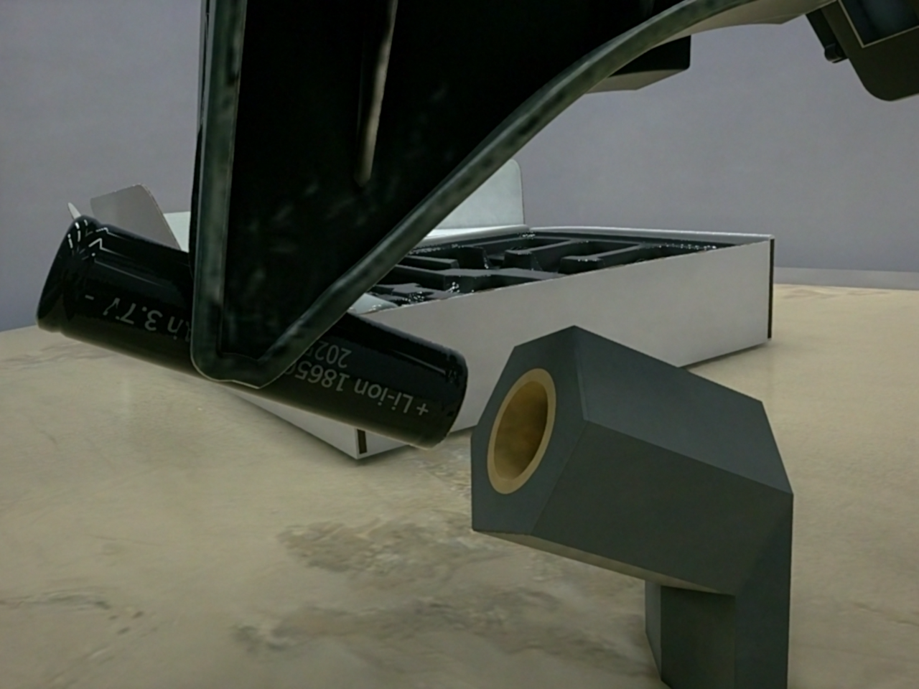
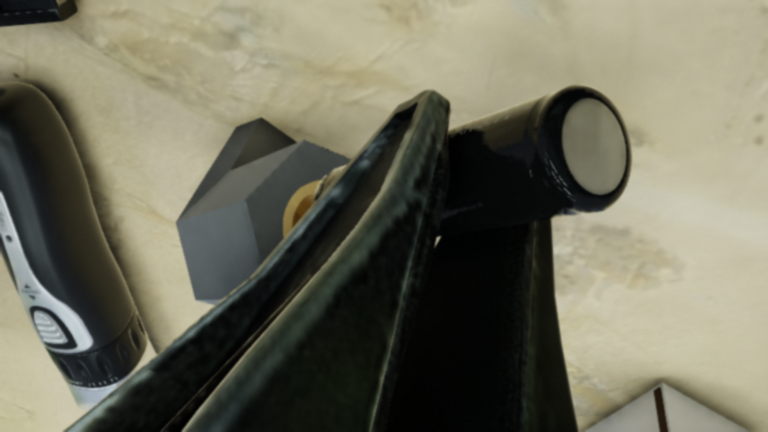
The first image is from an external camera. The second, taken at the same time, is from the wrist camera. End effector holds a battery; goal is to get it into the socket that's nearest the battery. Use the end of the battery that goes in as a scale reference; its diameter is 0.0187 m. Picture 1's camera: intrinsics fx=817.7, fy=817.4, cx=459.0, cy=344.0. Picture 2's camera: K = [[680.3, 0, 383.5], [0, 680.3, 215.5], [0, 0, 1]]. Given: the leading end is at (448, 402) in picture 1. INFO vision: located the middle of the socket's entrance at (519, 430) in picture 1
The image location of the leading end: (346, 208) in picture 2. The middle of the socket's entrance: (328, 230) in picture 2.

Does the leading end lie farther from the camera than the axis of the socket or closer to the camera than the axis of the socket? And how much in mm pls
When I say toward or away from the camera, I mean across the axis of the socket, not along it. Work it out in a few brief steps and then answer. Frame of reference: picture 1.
Picture 1: leading end at (448, 402), socket at (519, 430)
Picture 2: leading end at (346, 208), socket at (328, 230)
Let g be the gap along the axis, d the offset away from picture 1's camera, and s the offset downward in picture 1
s ≈ -0.5 mm
In picture 1 it looks 13.6 mm out along the axis: 0.9 g + 0.44 d = 13.6
In picture 2 it looks -3.9 mm across the axis (down is positive): 0.64 d - 0.77 s = -3.9
Solving: g = 18.4 mm, d = -6.7 mm
=> Closer, 6.7 mm
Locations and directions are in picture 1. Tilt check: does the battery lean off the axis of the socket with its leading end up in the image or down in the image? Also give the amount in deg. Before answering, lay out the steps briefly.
Leading end at (448, 402)
50 mm back along its center line: (168, 304)
If it were straight, that would be at (168, 305)
The difference has a component of 1.6 px up in the image
At about 6.37 px/mm, that's 1.6 / 6.37 = 0.3 mm
Its tail end leans asin(0.3 / 50) = 0° that way
=> 0°
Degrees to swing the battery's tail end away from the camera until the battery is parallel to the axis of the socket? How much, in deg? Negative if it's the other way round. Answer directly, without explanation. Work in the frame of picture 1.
1
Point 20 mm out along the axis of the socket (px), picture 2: (374, 221)
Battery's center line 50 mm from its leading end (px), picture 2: (509, 170)
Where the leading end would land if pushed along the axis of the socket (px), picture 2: (306, 218)
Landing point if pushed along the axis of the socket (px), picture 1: (535, 432)
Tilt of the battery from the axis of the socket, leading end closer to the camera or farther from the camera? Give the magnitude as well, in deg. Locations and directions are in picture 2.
Farther, 1°
